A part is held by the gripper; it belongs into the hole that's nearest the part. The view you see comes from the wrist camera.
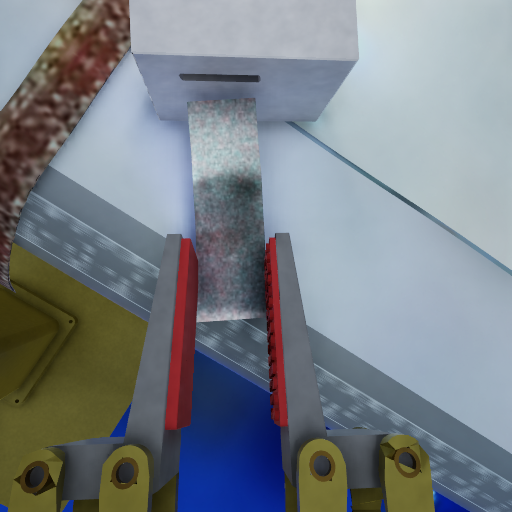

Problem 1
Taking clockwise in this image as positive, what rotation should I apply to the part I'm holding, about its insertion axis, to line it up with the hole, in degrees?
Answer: +6°

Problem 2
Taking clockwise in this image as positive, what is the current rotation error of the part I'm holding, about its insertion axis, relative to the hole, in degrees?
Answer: -6°

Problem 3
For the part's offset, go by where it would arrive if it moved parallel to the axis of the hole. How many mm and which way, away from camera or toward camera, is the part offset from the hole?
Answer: 9.2 mm away from the camera.

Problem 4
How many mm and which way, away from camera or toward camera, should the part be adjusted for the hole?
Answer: 9.2 mm toward the camera.

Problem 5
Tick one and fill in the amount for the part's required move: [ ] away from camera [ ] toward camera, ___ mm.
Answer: Toward camera, 9.2 mm
